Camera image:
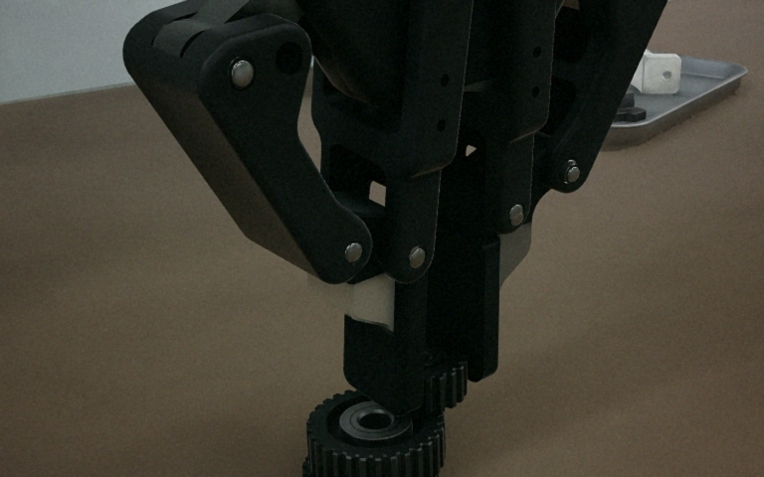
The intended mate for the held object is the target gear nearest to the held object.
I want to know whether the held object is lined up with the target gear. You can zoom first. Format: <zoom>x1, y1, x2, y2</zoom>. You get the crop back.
<zoom>220, 67, 630, 477</zoom>
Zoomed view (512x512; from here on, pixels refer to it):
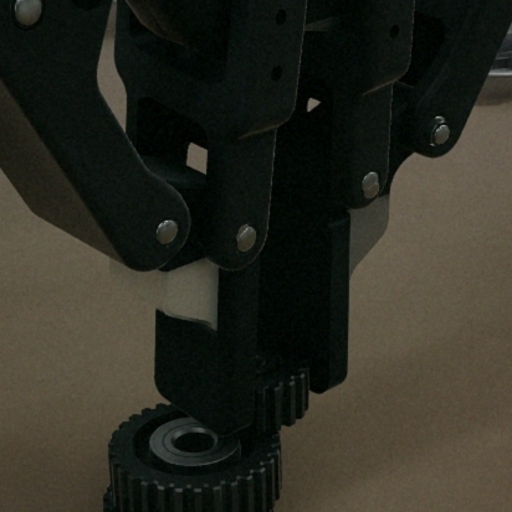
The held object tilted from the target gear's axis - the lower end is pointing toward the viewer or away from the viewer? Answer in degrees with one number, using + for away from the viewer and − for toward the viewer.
0
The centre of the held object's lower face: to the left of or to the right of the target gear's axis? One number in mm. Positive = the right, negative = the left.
11
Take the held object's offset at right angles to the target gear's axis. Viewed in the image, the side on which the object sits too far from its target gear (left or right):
Right
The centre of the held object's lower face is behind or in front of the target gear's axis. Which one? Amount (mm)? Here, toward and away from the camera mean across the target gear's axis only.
11 mm behind
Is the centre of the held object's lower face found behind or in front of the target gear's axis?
Behind
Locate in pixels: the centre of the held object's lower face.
[251, 404]
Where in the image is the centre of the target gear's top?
[194, 439]
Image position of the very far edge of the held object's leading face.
[249, 376]
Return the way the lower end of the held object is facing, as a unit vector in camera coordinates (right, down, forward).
[0.03, 0.92, 0.39]
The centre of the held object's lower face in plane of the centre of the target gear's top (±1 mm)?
Yes
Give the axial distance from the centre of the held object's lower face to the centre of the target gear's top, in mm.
1
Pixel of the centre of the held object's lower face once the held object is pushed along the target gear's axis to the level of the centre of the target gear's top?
[251, 407]
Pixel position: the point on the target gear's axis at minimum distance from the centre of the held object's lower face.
[193, 437]
